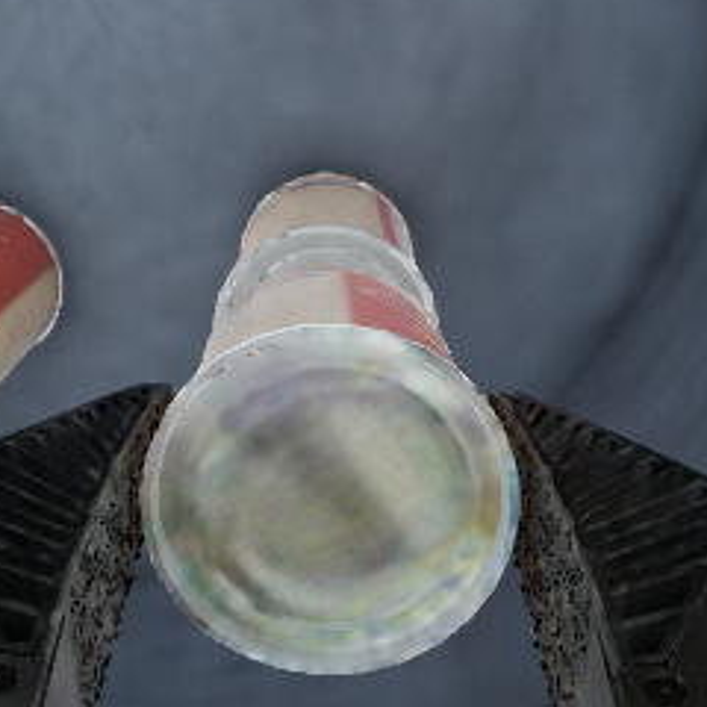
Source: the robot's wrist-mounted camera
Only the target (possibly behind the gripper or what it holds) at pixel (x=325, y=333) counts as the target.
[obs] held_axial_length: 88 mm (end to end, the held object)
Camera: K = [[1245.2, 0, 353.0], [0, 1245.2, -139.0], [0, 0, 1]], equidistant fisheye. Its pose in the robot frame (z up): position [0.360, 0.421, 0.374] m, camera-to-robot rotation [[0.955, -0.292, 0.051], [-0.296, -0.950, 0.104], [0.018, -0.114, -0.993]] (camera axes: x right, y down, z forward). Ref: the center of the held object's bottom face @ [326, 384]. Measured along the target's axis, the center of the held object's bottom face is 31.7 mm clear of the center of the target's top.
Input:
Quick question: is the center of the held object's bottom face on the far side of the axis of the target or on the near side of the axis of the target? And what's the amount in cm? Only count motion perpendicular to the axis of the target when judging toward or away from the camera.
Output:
0.24 cm to the far side
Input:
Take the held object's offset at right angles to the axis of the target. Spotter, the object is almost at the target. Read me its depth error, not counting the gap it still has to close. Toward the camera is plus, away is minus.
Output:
-2.4 mm
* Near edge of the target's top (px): [326, 223]
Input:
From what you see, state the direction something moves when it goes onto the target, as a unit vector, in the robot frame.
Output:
[0.00, 0.00, -1.00]
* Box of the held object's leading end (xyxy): [200, 262, 452, 501]
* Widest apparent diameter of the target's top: 225 px
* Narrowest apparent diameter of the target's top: 210 px
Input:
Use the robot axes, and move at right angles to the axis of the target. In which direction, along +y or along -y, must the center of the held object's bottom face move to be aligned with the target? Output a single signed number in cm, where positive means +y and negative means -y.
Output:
0.24
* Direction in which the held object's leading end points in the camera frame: [-0.03, 0.22, 0.97]
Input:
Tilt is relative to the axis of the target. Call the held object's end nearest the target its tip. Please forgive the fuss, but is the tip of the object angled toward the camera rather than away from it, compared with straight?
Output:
No
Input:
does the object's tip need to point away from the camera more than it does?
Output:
no
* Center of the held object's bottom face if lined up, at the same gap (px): [325, 373]
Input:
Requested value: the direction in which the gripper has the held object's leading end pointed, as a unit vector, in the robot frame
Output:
[-0.04, -0.10, -0.99]
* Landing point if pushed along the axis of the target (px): [326, 343]
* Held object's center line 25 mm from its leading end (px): [327, 410]
